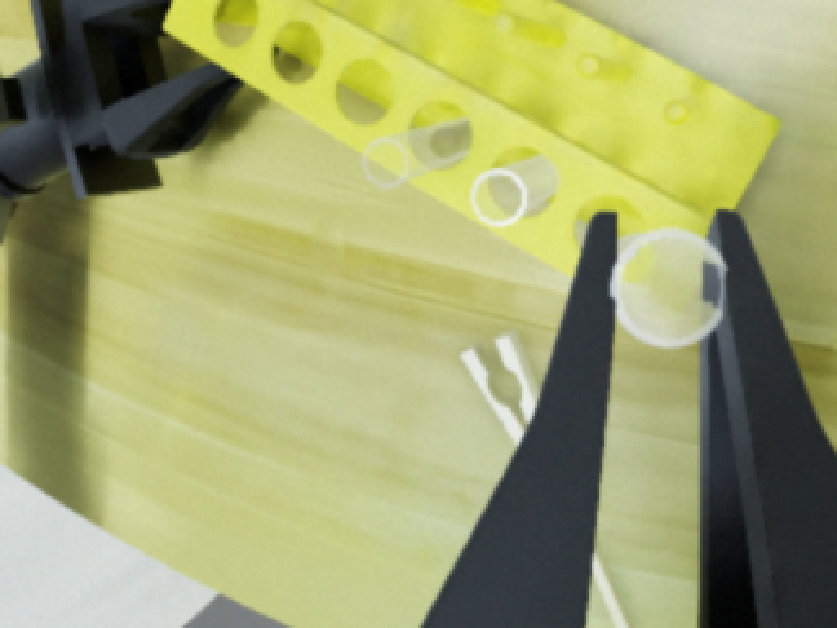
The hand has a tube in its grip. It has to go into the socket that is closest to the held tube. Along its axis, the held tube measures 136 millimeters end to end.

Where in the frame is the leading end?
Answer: (630, 258)

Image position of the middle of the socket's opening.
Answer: (608, 232)

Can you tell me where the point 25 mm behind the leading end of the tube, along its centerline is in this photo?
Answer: (634, 260)

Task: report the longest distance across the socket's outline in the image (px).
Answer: 73

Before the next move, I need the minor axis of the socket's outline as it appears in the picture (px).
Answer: 70

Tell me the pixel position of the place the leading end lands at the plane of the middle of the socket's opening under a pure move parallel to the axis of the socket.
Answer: (634, 252)

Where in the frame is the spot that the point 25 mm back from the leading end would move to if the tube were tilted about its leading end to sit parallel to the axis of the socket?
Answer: (618, 278)

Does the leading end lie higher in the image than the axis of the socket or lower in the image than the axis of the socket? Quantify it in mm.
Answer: 6.2 mm lower

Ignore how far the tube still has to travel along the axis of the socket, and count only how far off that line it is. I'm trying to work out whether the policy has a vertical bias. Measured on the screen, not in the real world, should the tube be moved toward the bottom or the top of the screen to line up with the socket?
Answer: Top

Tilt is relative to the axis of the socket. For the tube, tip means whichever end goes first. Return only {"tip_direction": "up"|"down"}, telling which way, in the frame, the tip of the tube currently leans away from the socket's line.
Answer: {"tip_direction": "down"}

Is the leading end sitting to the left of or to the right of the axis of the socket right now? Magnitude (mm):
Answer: 8.2 mm right
